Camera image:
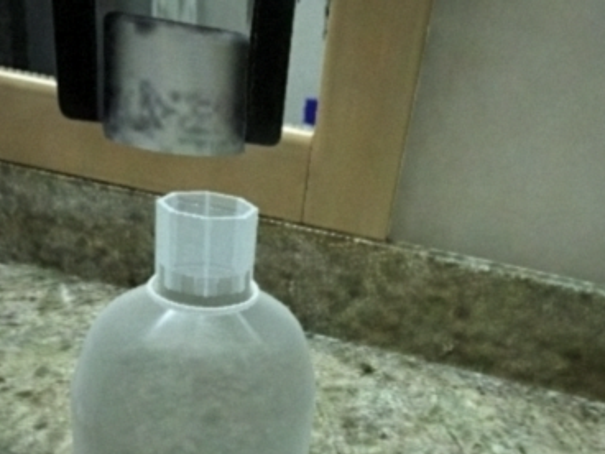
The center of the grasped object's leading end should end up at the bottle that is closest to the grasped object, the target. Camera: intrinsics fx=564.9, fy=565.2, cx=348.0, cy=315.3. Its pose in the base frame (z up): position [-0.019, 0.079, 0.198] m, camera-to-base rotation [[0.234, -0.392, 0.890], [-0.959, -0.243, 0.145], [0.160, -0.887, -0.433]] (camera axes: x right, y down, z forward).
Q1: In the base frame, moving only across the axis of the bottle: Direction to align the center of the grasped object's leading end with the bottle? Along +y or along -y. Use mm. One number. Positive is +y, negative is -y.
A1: -3

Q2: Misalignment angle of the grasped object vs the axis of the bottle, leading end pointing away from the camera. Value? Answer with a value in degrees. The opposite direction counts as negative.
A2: -1

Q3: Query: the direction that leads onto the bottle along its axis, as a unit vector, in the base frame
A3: [0.00, 0.00, -1.00]

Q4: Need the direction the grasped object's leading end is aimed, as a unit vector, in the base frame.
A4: [-0.02, -0.01, -1.00]

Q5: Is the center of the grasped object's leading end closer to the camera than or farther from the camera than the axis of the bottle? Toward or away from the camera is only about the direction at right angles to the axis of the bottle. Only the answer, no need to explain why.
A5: Closer

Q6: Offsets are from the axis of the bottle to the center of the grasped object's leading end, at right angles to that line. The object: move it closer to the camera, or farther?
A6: Farther
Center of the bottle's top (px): x=208, y=203
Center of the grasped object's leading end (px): x=176, y=140
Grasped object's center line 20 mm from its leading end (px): x=180, y=35
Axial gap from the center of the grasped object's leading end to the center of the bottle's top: 15 mm
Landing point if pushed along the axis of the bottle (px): x=175, y=210
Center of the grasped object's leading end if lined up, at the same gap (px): x=212, y=138
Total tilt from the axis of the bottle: 1°
